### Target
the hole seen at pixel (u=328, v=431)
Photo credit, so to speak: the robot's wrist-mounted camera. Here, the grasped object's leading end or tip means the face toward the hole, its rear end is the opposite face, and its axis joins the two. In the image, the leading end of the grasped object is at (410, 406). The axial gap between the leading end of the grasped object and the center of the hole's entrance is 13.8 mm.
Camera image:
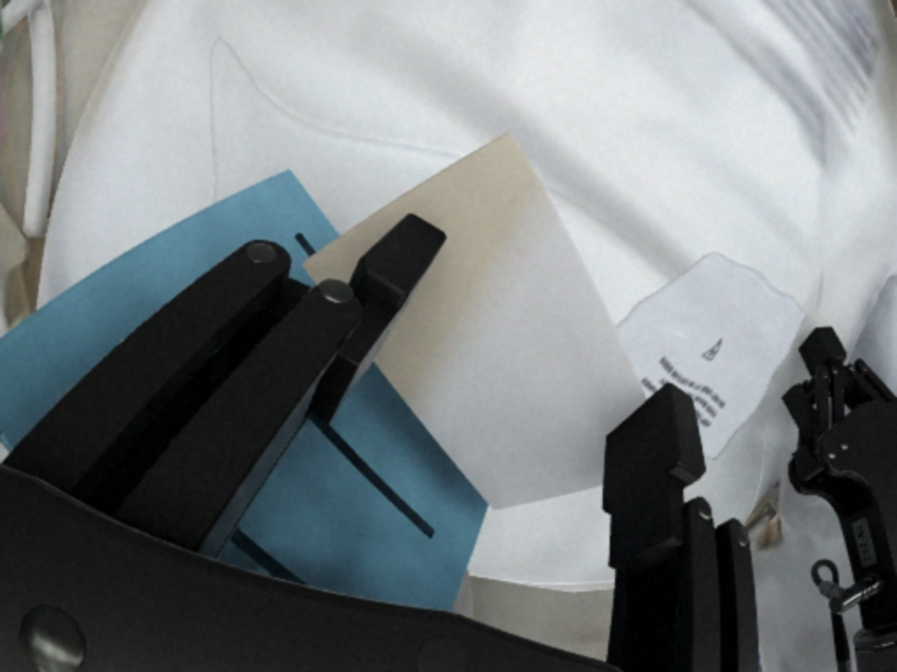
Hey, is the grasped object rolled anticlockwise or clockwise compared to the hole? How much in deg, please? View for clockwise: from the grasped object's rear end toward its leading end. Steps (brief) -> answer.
Across its leading end, its midline runs from (303, 265) to (493, 508)
Matched to the hole, that would run from (304, 264) to (492, 510)
So it's rolled about 1° anticlockwise
Answer: Anticlockwise, 1°
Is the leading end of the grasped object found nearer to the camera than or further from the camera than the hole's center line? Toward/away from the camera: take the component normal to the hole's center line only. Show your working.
Leading end at (410, 406), hole at (328, 431)
Gap along the axis ≈ 13.8 mm
Pushed straight in, it lands at (368, 421)
Its miss has a component of 40.6 px further from the camera
Scale that way ≈ 3.41 px/mm
Offset = 40.6 / 3.41 = 11.9 mm
Answer: Further
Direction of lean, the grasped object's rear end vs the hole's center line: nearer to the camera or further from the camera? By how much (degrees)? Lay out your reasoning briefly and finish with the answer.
Leading end at (410, 406)
30 mm back along its center line: (539, 359)
If it were straight, that would be at (532, 361)
The difference has a component of 7.8 px further from the camera
At about 2.32 px/mm, that's 7.8 / 2.32 = 3.4 mm
Its rear end leans asin(3.4 / 30) = 7° that way, so its leading end points nearer to the camera
Answer: Further, 7°
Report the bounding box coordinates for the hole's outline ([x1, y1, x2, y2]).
[211, 292, 432, 535]
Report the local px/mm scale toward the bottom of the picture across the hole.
4.7
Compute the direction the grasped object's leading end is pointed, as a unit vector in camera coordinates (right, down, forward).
[-0.82, 0.36, 0.46]
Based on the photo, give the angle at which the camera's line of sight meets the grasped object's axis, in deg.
55°
